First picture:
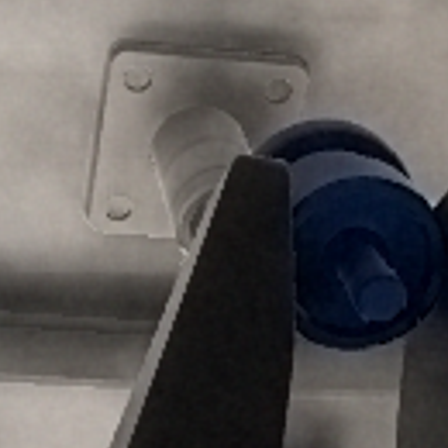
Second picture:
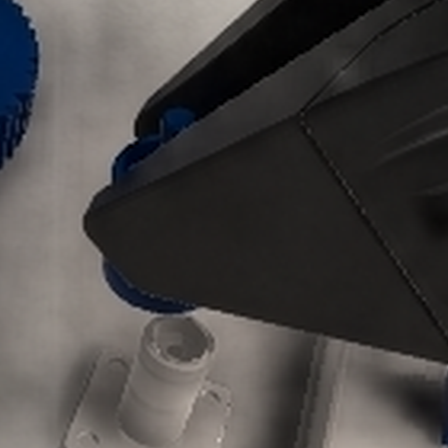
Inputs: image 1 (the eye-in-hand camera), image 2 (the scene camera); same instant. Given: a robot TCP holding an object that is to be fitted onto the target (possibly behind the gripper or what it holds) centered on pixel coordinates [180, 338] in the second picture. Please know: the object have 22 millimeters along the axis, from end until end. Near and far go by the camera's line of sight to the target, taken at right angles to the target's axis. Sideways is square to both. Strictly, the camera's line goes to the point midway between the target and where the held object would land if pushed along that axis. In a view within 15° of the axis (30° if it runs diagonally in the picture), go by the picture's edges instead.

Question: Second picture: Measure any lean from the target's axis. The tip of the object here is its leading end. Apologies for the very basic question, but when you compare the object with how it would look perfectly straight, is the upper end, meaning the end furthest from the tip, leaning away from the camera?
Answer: No
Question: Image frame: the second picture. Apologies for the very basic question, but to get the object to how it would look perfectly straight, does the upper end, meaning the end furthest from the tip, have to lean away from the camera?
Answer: Yes
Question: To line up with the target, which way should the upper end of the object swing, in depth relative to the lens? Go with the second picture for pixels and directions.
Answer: Away from the lens
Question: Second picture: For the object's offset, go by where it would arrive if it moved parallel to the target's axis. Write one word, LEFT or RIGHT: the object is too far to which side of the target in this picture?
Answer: LEFT
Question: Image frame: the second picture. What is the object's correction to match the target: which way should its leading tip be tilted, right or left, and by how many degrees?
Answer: Left, 9 degrees
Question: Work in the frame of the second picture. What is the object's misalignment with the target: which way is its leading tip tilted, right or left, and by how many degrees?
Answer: Right, 9 degrees
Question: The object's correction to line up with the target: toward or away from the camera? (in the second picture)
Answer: Toward
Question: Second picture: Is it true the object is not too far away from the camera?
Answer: No
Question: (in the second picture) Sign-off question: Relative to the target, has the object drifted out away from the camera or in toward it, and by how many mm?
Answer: Out away from the camera, 6.1 mm
